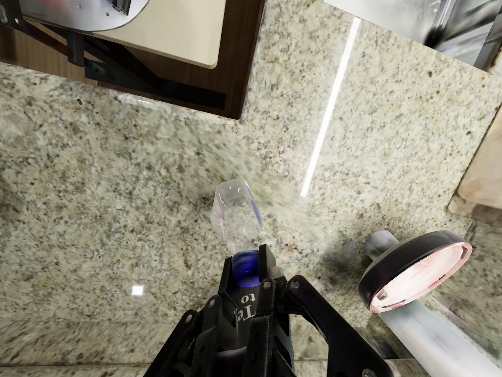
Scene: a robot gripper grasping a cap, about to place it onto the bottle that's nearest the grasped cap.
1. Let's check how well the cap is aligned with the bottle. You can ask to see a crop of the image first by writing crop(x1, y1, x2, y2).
crop(190, 210, 290, 310)
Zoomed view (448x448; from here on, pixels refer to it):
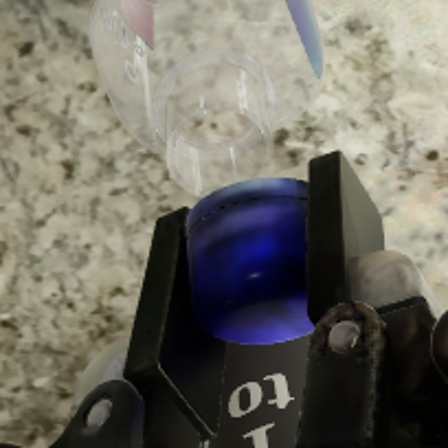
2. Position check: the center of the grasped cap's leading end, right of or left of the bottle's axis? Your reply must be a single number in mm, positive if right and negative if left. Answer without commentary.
6
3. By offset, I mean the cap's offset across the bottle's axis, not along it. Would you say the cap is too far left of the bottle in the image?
No
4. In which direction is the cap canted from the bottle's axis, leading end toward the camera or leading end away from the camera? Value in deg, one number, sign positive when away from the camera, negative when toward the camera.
-25
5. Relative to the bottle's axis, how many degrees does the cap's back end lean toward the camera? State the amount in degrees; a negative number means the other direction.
-25
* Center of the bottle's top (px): [220, 152]
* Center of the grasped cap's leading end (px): [260, 215]
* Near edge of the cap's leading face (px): [253, 178]
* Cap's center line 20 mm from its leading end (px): [272, 317]
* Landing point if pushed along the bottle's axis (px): [247, 150]
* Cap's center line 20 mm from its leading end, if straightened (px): [274, 287]
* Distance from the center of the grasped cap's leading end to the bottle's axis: 6 mm
